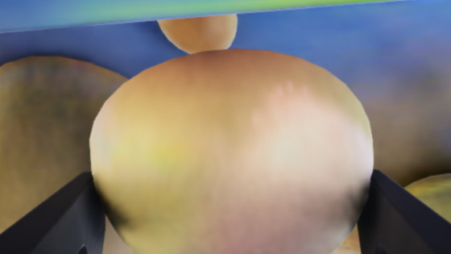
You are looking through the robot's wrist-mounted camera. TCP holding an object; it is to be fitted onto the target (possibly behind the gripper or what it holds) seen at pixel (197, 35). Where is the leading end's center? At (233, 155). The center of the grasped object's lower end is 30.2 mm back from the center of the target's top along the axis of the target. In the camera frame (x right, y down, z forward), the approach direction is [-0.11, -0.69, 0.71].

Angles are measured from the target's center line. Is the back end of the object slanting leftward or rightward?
It slants leftward.
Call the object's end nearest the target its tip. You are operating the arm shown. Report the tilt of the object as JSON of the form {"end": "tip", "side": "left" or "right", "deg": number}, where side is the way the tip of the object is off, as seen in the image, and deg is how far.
{"end": "tip", "side": "right", "deg": 5}
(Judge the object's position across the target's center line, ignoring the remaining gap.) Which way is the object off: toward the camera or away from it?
Away from the camera, 8 mm.
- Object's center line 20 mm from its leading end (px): (235, 242)
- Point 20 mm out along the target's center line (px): (202, 94)
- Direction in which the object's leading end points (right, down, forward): [-0.02, -0.71, 0.70]
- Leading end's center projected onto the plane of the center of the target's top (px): (221, 59)
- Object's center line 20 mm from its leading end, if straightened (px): (244, 240)
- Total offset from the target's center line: 0.9 cm
